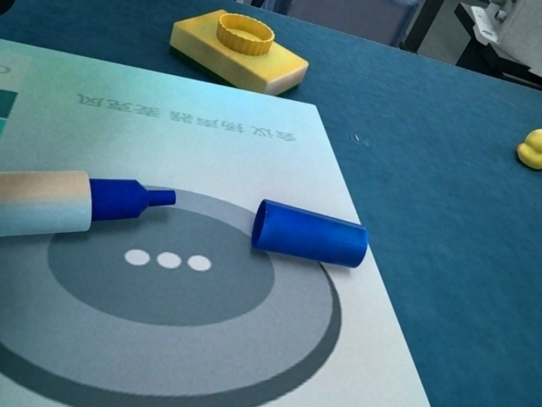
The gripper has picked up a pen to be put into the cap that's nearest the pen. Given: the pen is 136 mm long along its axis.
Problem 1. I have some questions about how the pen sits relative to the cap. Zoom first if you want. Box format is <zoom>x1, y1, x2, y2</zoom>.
<zoom>0, 40, 330, 370</zoom>
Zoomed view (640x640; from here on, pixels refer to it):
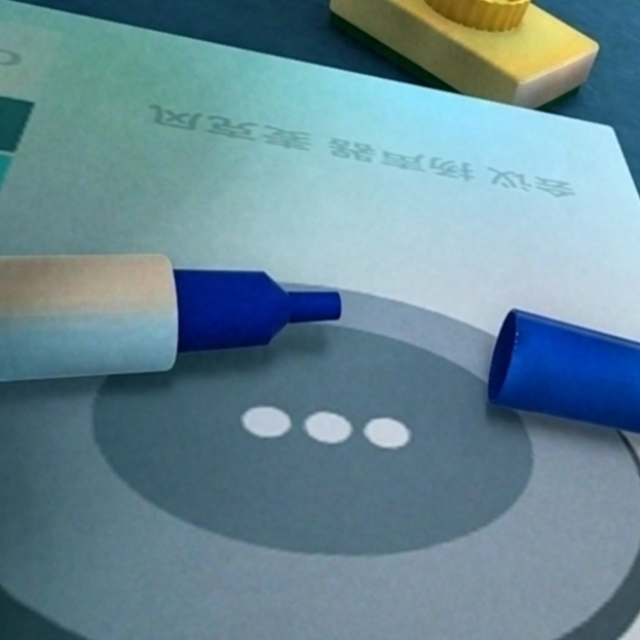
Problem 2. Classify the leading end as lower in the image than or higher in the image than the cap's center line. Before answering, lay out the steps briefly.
Leading end at (337, 305), cap at (501, 355)
Gap along the axis ≈ 24.3 mm
Pushed straight in, it lands at (506, 345)
Its miss has a component of 10.7 px up in the image
Scale that way ≈ 7.01 px/mm
Offset = 10.7 / 7.01 = 1.5 mm
Final answer: higher
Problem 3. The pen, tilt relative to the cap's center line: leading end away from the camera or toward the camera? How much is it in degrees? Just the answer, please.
away, 16 degrees
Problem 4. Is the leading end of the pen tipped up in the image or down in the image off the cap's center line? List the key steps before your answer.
Leading end at (337, 305)
30 mm back along its center line: (101, 314)
If it were straight, that would be at (110, 251)
The difference has a component of 62.0 px down in the image
At about 7.88 px/mm, that's 62.0 / 7.88 = 7.9 mm
Its rear end leans asin(7.9 / 30) = 15° that way, so its leading end points up in the image
Final answer: up
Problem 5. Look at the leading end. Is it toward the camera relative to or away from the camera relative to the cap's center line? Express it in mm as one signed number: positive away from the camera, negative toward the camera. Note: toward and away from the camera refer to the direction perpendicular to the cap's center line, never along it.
-1.3
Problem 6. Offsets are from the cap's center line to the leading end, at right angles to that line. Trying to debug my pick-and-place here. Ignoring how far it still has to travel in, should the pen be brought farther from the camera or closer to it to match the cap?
Farther
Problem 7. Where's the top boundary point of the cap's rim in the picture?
(512, 310)
